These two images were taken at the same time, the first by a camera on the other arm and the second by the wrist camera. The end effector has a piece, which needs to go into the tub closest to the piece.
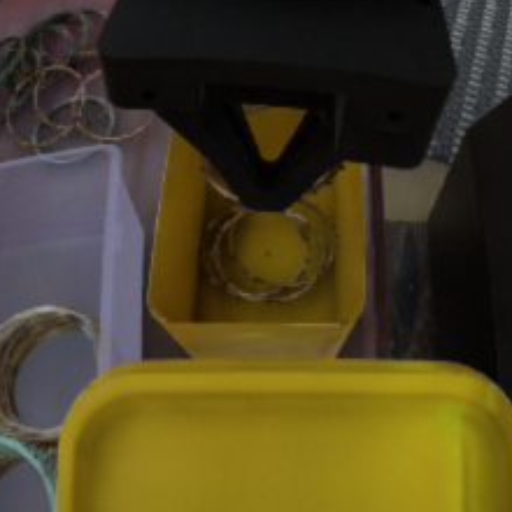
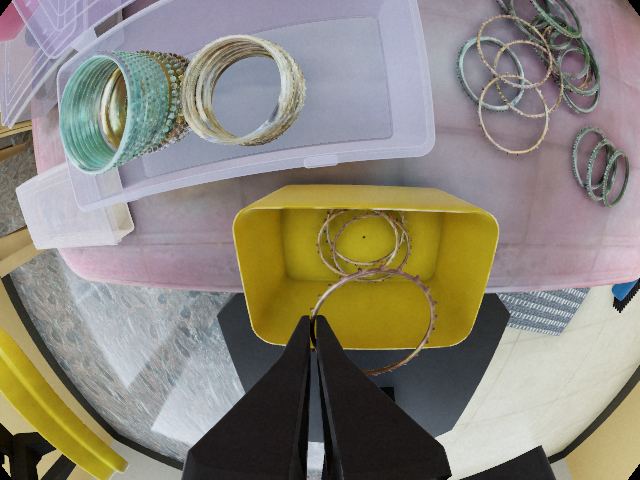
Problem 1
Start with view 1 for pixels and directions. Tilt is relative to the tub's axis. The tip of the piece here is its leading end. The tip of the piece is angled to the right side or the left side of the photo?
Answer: It is angled to the right side.

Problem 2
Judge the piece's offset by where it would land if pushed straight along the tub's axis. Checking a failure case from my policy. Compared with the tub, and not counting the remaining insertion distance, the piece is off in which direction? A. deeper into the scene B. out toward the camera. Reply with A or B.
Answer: A

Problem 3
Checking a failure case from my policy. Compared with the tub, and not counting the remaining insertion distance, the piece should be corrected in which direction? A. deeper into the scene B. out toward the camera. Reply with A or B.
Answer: B

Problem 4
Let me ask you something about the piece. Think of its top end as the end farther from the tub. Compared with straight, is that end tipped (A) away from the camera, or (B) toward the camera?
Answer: A

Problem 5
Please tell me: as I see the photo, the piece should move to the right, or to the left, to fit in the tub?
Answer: To the left
